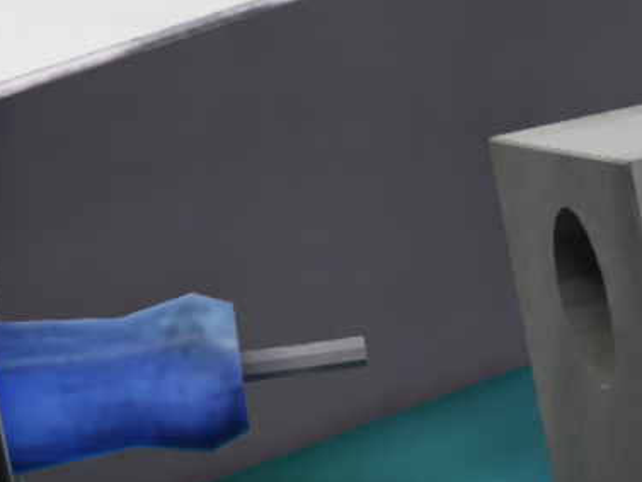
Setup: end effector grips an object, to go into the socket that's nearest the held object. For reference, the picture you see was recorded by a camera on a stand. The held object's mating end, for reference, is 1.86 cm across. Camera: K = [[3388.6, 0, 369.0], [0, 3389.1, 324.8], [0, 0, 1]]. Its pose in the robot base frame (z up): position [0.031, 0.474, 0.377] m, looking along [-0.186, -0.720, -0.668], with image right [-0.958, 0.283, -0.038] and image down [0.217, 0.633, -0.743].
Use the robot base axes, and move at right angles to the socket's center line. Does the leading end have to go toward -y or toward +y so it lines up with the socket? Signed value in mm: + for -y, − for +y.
0.0

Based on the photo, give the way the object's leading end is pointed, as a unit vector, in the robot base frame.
[-0.98, 0.17, 0.04]

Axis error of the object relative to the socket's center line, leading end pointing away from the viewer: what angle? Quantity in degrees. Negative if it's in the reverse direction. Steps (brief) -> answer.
If it were straight, the object would be seen about 79° from end-on
It's seen about 88° from end-on
Its rear end leans 88 - 79 = 9° away from the viewer, so its leading end points toward the viewer
Answer: -9

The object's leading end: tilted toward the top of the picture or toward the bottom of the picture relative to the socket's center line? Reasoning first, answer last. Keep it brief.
Leading end at (365, 351)
30 mm back along its center line: (132, 382)
If it were straight, that would be at (137, 402)
The difference has a component of 21.5 px toward the top of the picture
At about 7.87 px/mm, that's 21.5 / 7.87 = 2.7 mm
Its rear end leans asin(2.7 / 30) = 5° that way, so its leading end points toward the bottom of the picture
Answer: Down

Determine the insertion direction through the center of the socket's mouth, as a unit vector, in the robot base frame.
[-1.00, 0.00, 0.00]

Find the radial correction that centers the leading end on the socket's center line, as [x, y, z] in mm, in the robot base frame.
[0.0, 0.0, 0.6]
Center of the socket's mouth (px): (583, 297)
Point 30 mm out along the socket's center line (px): (361, 348)
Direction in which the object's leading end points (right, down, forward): [0.99, -0.13, 0.04]
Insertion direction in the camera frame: [0.96, -0.22, 0.19]
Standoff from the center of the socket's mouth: 29.6 mm
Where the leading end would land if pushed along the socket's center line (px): (583, 301)
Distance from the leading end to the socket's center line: 0.6 mm
